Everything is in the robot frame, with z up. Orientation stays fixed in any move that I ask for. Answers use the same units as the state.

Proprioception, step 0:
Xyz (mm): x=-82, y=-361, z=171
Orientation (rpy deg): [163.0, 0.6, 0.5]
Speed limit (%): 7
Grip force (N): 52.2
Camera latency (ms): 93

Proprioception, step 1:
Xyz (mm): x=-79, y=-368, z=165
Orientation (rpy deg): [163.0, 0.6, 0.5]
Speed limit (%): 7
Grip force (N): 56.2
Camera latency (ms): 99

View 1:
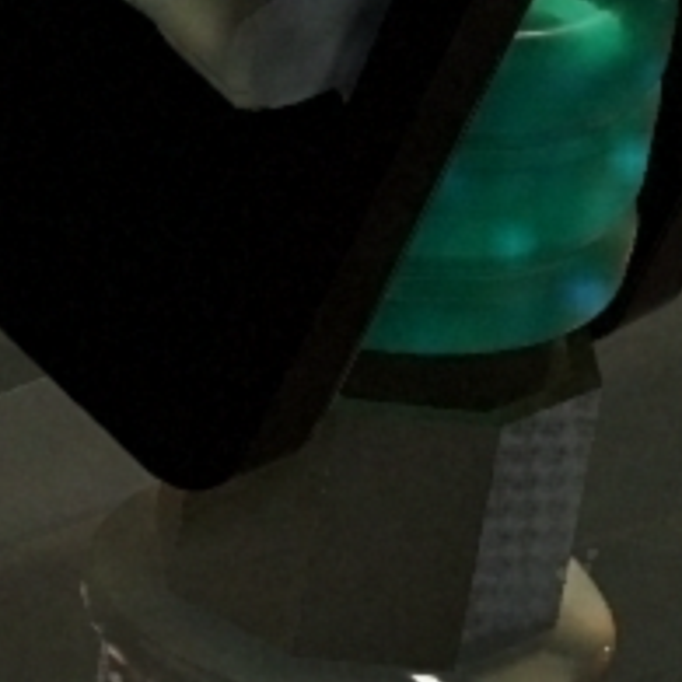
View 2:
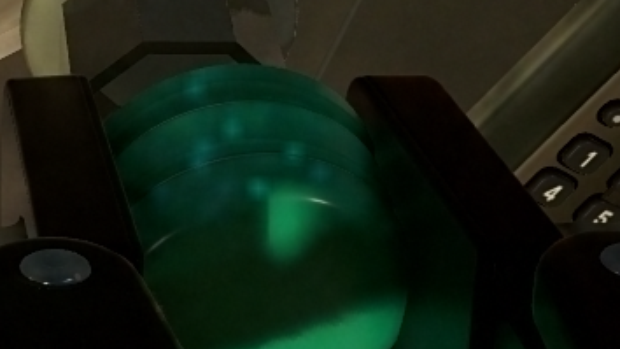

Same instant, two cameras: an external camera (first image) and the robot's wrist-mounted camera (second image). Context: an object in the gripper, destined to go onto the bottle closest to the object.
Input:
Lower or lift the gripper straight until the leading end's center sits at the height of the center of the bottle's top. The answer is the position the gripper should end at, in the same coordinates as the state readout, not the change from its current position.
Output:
x=-79, y=-368, z=159
